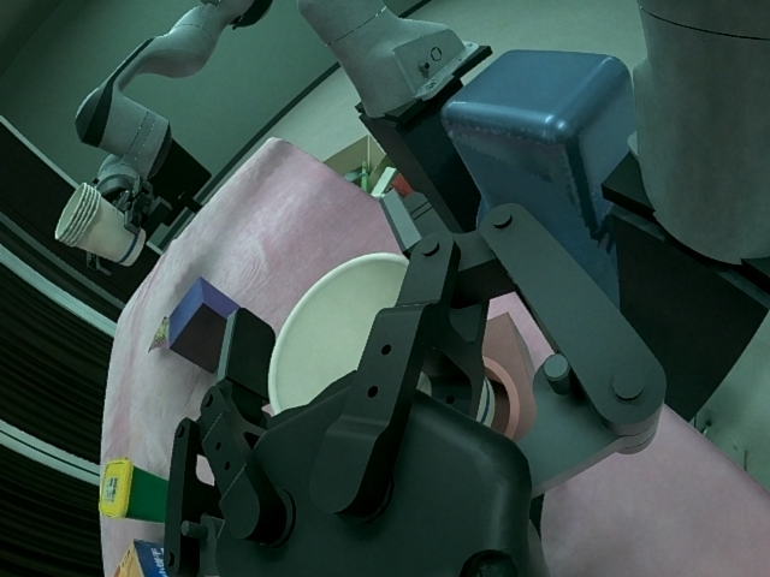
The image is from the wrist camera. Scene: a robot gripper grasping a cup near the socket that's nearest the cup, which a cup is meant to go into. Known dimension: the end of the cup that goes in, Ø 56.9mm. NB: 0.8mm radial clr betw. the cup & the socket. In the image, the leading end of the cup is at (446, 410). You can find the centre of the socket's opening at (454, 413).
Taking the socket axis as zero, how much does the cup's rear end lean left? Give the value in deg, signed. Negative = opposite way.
1
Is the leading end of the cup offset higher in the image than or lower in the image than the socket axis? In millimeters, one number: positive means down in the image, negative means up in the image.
-1.0
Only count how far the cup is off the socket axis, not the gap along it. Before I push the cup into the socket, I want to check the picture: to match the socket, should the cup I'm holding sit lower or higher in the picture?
lower
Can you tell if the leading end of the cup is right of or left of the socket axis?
Left
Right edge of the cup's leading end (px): (494, 398)
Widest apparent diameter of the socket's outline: 113 px
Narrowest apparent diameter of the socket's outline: 99 px
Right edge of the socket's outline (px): (509, 400)
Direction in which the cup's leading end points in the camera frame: [0.55, 0.52, 0.65]
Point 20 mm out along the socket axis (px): (438, 403)
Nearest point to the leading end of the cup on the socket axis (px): (450, 411)
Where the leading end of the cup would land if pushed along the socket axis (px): (450, 412)
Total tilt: 2°
